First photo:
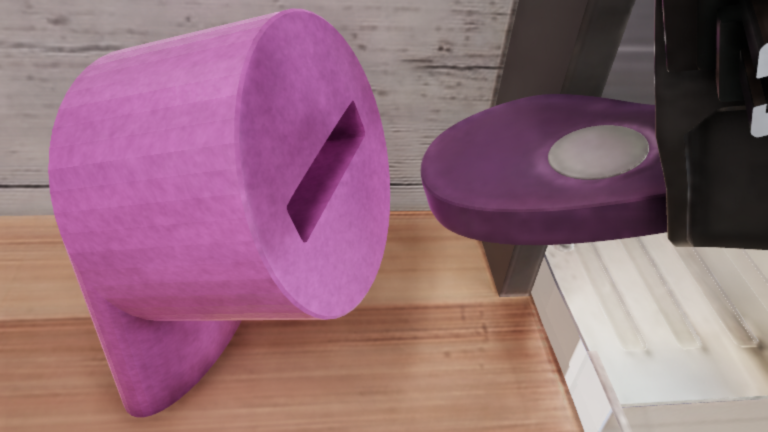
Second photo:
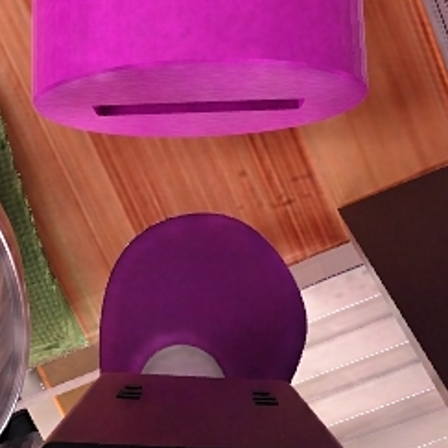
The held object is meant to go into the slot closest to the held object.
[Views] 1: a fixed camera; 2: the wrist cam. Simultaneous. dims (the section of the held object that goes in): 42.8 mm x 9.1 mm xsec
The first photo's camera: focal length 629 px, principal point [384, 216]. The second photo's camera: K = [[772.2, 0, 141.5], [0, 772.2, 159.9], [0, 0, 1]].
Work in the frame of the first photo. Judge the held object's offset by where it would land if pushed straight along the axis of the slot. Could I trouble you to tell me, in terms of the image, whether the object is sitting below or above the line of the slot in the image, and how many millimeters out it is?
Below, 4 mm
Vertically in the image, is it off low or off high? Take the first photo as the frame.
Low
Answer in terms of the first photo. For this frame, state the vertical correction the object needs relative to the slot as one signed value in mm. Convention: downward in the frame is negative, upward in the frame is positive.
+4 mm
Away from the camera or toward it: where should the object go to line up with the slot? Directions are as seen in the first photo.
Toward it
